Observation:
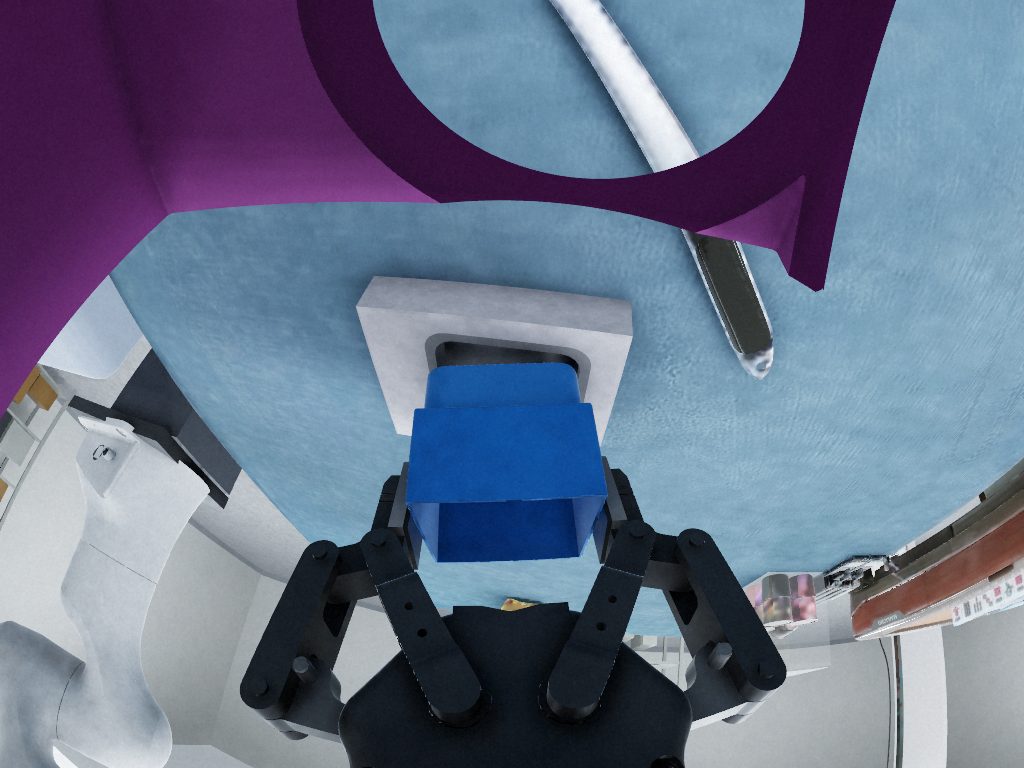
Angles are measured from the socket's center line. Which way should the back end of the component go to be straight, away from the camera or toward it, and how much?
Away from the camera, 2 degrees.
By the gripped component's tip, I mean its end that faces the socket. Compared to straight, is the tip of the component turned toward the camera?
No
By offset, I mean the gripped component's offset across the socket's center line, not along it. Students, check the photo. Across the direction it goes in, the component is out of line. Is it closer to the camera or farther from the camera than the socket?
Closer
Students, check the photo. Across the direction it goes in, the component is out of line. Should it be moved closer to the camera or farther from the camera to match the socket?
Farther
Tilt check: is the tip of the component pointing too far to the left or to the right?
left
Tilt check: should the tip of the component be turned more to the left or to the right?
right
